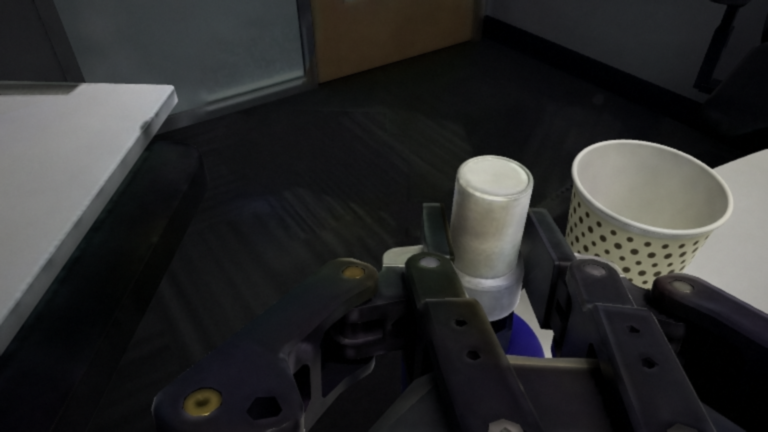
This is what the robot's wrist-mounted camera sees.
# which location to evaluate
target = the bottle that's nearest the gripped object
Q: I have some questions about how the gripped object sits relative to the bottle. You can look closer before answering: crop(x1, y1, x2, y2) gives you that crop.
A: crop(370, 130, 630, 390)
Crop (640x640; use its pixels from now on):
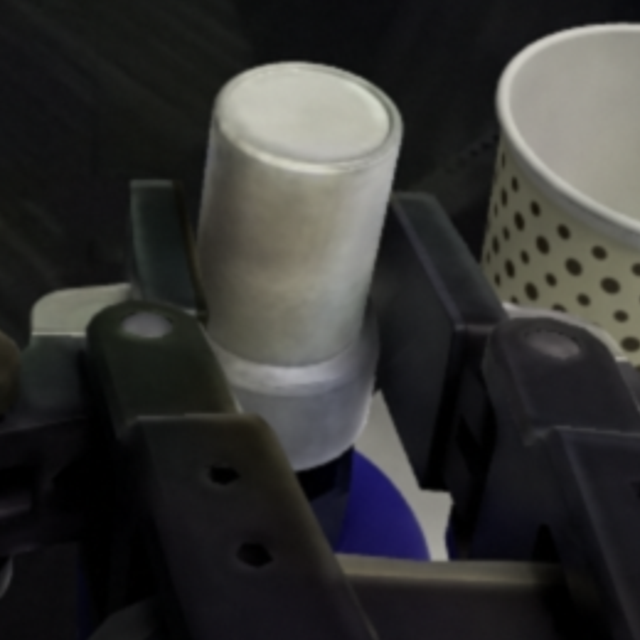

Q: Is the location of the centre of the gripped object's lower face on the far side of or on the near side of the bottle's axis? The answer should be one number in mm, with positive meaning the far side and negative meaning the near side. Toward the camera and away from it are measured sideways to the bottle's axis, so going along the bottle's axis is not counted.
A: +7

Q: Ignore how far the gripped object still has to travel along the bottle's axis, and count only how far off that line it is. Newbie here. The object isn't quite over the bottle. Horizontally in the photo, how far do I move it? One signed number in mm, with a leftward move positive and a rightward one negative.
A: -2 mm

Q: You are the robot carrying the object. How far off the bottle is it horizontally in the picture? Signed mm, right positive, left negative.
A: -2 mm

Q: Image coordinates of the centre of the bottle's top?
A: [269, 449]

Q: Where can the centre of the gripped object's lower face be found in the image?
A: [260, 391]

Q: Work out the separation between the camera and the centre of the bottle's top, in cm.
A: 17.9 cm

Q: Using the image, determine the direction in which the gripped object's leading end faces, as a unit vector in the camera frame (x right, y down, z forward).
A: [-0.01, 0.77, 0.64]

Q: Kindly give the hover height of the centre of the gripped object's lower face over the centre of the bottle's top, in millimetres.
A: 3

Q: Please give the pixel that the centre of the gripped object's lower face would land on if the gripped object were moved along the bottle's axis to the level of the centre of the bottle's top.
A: [258, 406]

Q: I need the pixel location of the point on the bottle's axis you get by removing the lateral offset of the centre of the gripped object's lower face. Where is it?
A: [272, 434]

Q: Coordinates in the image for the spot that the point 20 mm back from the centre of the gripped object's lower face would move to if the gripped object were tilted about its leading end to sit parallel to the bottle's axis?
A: [276, 283]
